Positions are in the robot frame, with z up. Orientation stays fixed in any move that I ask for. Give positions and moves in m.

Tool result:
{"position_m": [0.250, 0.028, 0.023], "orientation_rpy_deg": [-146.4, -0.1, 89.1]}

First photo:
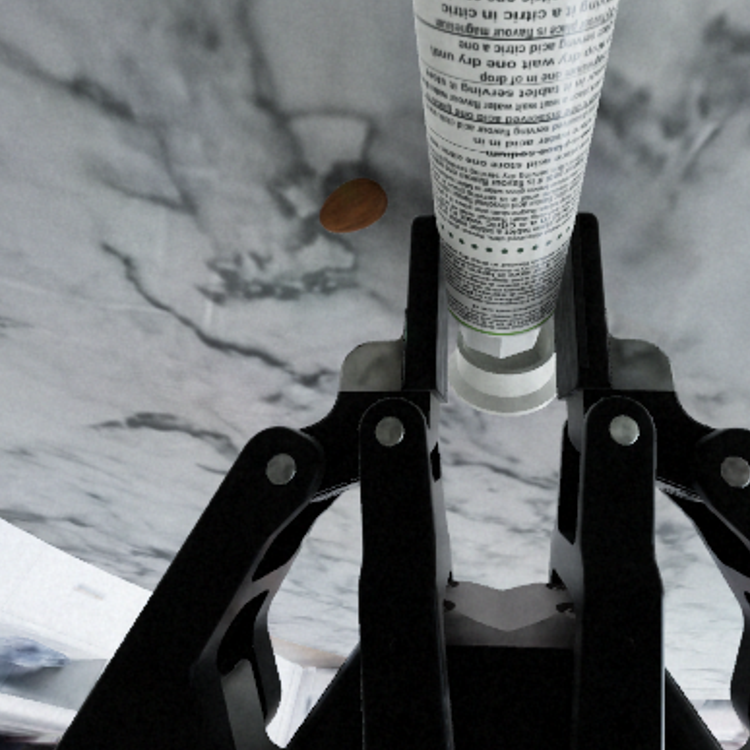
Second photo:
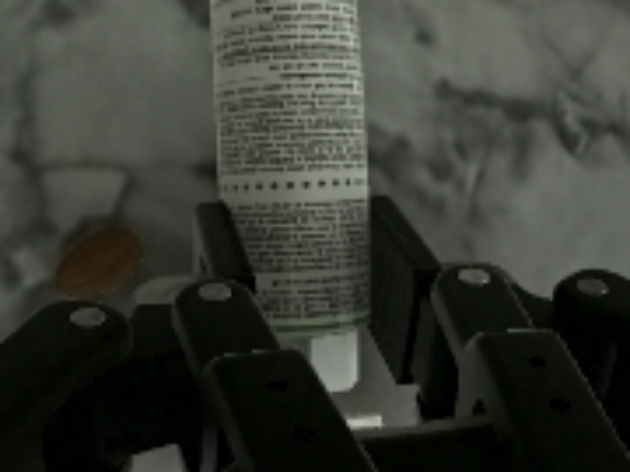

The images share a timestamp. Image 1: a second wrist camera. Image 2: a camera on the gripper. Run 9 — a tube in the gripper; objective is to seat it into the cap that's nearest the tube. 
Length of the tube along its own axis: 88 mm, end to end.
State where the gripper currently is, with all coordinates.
[0.250, 0.028, 0.023]
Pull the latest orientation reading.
[-146.4, -0.1, 89.1]
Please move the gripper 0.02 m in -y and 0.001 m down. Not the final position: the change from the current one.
[0.000, -0.020, -0.001]
